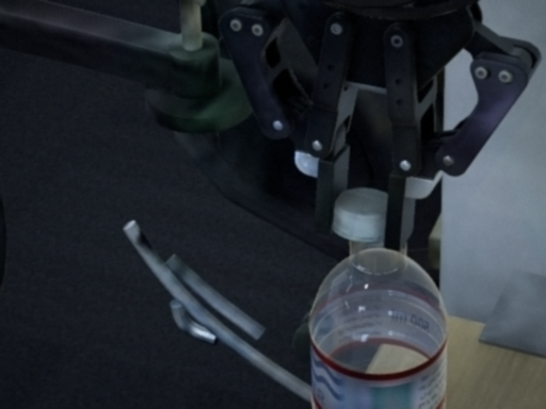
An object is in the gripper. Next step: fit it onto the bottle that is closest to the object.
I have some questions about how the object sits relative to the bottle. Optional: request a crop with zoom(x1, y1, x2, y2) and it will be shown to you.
zoom(270, 190, 400, 320)
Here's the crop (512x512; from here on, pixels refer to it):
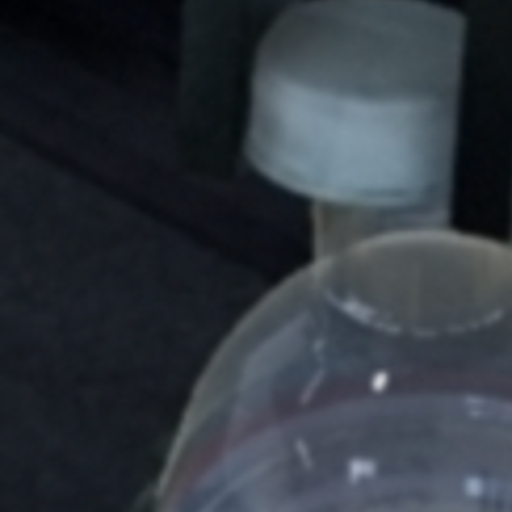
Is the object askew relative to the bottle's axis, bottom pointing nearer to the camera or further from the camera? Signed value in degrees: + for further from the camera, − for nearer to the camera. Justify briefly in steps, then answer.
Bottom at (370, 142)
10 mm back along its center line: (375, 64)
If it were straight, that would be at (369, 72)
The difference has a component of 8.6 px further from the camera
At about 5.52 px/mm, that's 8.6 / 5.52 = 1.6 mm
Its upper end leans asin(1.6 / 10) = 9° that way, so its bottom points nearer to the camera
Answer: -9
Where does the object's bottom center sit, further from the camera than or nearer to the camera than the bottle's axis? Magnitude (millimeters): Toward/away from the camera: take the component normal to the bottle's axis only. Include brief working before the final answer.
Bottom at (370, 142), bottle at (425, 202)
Gap along the axis ≈ 10.0 mm
Pushed straight on, it lands at (371, 212)
Its miss has a component of 9.8 px nearer to the camera
Scale that way ≈ 5.57 px/mm
Offset = 9.8 / 5.57 = 1.8 mm
Answer: 1.8 mm nearer
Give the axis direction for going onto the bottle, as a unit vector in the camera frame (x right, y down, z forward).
[0.04, 0.79, 0.61]
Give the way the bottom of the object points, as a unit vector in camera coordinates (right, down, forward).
[-0.03, 0.88, 0.48]
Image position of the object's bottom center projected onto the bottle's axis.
(425, 132)
